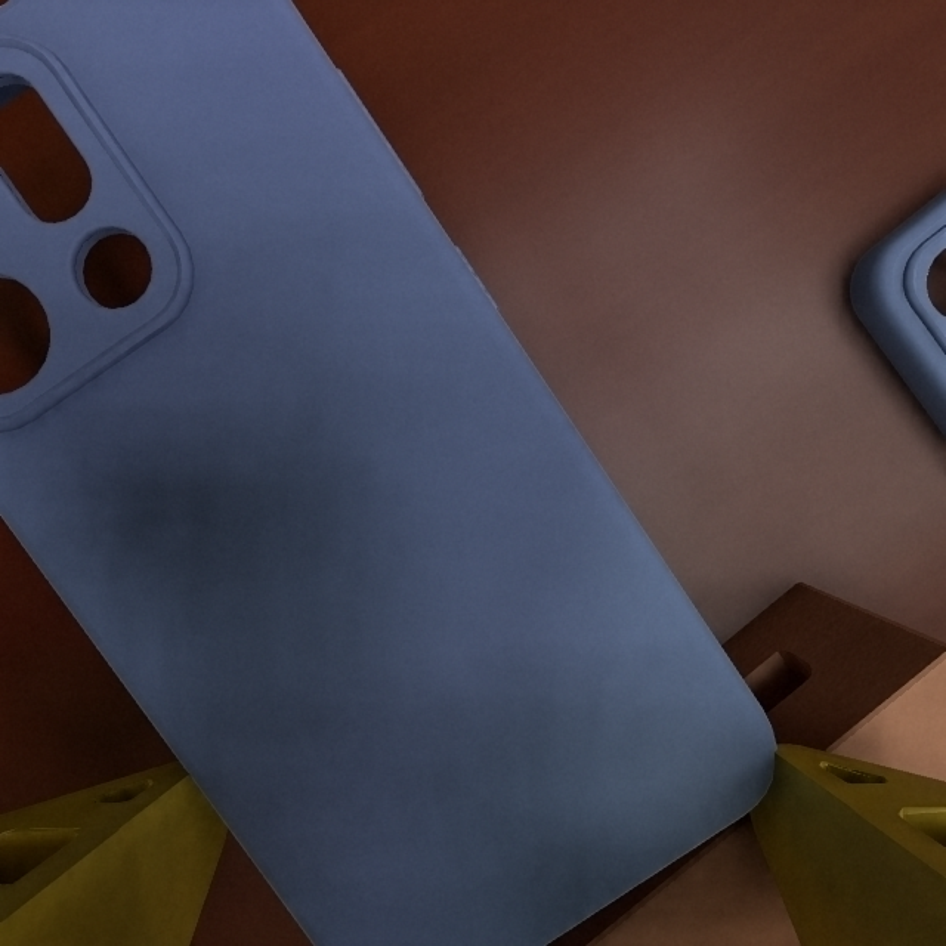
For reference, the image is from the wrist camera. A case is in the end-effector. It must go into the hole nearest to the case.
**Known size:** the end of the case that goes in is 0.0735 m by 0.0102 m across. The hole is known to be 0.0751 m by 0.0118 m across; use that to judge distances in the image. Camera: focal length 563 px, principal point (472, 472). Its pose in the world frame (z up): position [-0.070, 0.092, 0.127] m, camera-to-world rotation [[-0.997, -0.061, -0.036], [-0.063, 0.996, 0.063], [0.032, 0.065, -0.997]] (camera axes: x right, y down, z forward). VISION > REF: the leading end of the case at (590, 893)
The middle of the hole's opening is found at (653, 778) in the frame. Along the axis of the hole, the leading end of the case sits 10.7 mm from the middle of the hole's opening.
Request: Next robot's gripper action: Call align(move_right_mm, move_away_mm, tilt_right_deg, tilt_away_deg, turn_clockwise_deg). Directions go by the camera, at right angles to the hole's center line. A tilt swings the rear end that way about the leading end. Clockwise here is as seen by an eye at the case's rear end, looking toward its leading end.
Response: align(20.6, 21.6, -6, 0, -1)
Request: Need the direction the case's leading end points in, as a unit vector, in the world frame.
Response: [-0.61, 0.79, 0.03]
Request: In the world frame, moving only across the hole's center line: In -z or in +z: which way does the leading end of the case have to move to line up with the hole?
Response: -z
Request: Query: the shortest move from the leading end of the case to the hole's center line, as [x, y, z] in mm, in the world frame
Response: [-11.1, -10.5, -25.6]
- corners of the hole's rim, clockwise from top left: (505, 875), (782, 646), (819, 670), (510, 923)
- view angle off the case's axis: 52°
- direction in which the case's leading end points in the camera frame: [0.56, 0.83, 0.05]
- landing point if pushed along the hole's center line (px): (634, 943)
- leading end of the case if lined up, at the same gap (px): (619, 739)
